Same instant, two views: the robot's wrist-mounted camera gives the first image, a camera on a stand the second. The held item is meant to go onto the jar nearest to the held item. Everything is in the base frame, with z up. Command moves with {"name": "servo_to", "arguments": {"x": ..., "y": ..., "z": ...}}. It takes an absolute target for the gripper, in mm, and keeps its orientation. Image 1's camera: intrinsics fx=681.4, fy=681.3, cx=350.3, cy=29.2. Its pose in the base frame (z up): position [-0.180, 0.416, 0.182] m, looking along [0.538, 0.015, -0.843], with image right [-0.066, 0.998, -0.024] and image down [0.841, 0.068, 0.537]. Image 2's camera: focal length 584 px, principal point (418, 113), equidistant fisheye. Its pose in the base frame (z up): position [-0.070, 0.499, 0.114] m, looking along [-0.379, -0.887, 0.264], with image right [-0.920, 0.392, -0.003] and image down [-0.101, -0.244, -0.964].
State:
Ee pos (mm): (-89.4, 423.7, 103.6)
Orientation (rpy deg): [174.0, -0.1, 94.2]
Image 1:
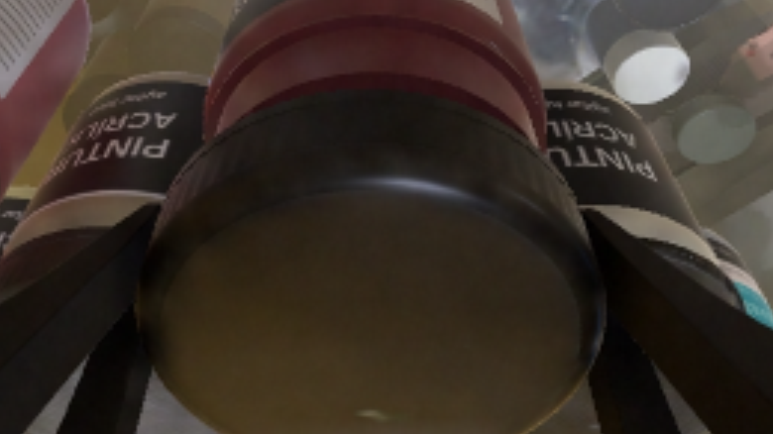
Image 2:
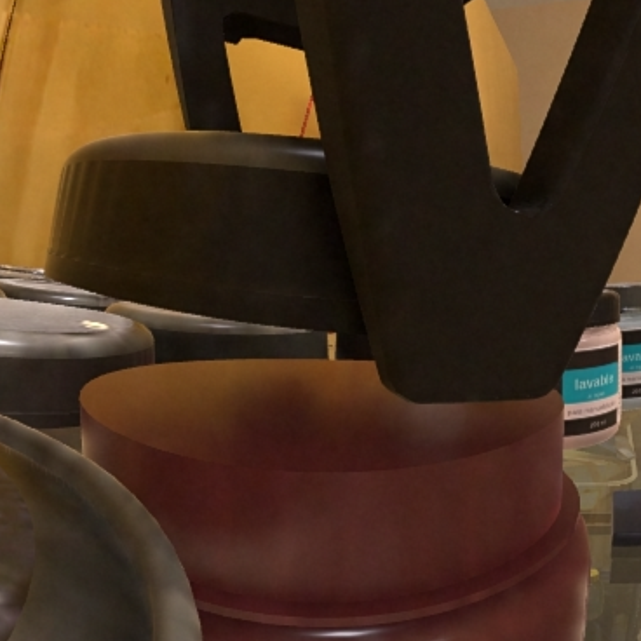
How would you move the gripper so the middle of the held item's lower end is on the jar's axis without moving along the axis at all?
{"name": "servo_to", "arguments": {"x": -89.8, "y": 424.6, "z": 103.6}}

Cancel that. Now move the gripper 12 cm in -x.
{"name": "servo_to", "arguments": {"x": -209.4, "y": 423.7, "z": 103.6}}
